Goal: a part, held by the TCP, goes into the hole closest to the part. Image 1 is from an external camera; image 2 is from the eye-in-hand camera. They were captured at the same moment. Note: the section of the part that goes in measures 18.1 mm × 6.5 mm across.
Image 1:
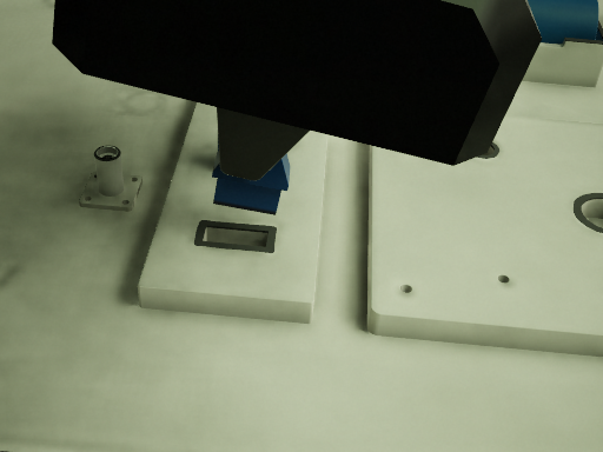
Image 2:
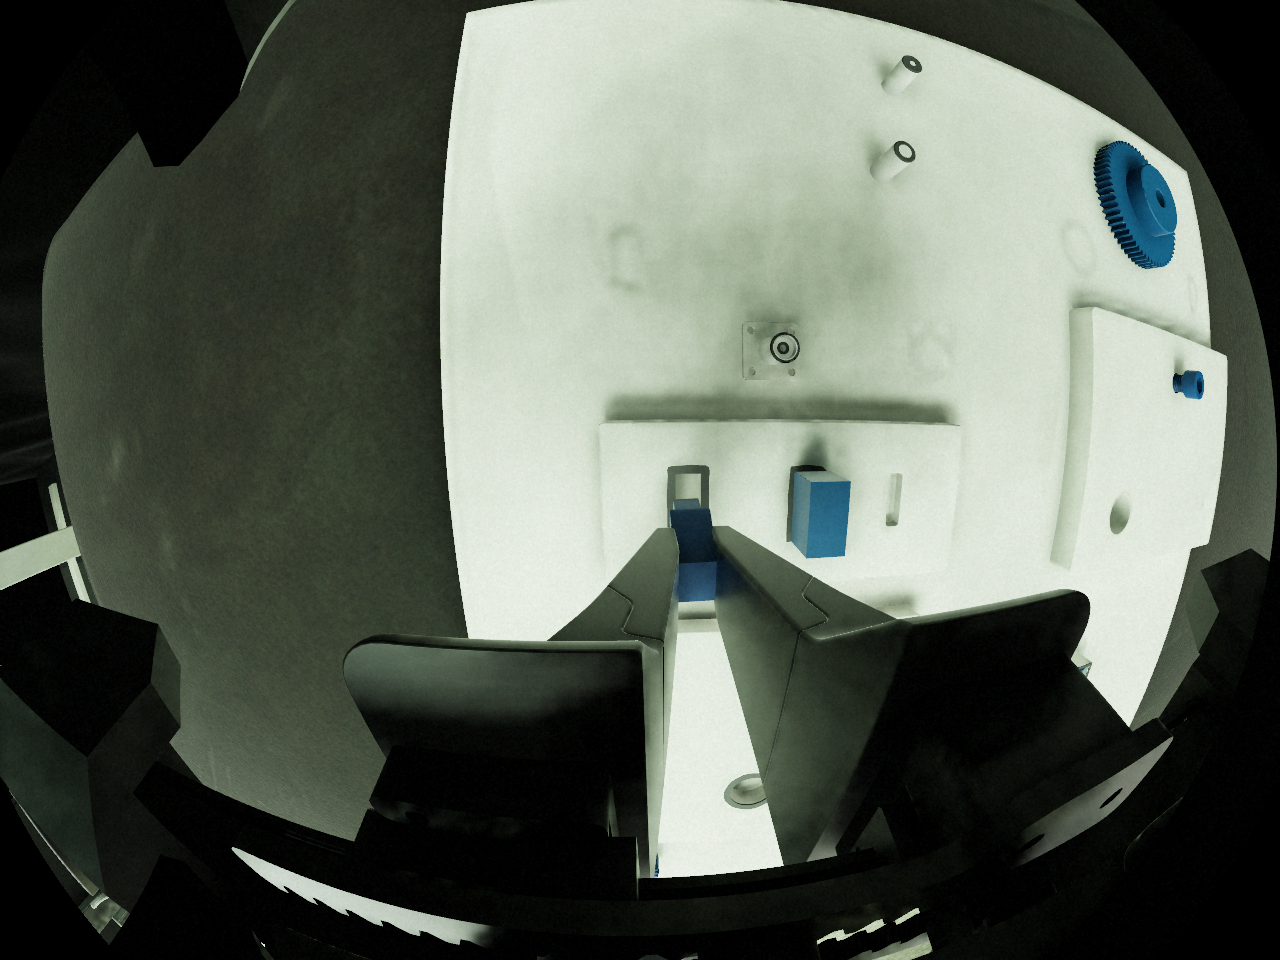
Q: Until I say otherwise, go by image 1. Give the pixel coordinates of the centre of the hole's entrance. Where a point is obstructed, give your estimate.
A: (235, 236)
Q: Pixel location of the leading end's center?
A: (245, 202)
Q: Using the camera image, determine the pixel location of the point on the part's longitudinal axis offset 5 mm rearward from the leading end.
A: (248, 189)
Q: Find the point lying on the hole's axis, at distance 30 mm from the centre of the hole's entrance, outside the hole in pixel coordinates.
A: (236, 154)
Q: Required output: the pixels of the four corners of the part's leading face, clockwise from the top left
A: (215, 190), (277, 201), (275, 215), (213, 203)
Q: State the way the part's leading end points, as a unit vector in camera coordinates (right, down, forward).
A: [-0.20, 0.75, 0.63]
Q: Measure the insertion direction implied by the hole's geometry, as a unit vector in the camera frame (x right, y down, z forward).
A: [-0.06, 0.76, 0.64]
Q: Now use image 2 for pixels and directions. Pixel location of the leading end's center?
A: (686, 531)
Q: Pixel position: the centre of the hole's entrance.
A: (688, 506)
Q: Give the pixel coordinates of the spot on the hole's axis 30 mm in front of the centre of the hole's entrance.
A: (698, 538)
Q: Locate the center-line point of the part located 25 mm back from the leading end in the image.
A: (696, 580)
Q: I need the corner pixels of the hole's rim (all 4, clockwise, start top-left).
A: (675, 473), (701, 473), (700, 538), (675, 538)
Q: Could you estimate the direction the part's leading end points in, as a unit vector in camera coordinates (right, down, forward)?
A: [0.00, -0.33, 0.95]
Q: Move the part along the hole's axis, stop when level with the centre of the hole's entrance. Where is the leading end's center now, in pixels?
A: (682, 516)
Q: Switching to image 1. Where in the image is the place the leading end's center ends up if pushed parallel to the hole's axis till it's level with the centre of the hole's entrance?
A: (244, 240)
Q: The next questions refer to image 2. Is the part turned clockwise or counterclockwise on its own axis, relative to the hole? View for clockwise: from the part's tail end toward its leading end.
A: Counterclockwise
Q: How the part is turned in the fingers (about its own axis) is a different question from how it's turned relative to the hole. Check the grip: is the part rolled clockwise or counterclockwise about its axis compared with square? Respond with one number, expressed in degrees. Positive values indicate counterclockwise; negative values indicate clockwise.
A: 1.1
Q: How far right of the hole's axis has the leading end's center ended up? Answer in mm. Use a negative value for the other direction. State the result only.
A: -2
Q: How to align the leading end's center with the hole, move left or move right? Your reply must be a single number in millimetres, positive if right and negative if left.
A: 2
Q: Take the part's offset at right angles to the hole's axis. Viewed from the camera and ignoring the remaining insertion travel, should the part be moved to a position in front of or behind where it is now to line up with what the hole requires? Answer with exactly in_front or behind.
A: in_front
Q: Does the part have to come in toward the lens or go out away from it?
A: in
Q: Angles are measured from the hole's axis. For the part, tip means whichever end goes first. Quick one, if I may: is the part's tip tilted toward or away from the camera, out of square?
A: Toward
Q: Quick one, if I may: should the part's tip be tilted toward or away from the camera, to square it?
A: Away
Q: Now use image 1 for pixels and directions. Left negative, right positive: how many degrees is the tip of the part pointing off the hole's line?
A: -7.9°
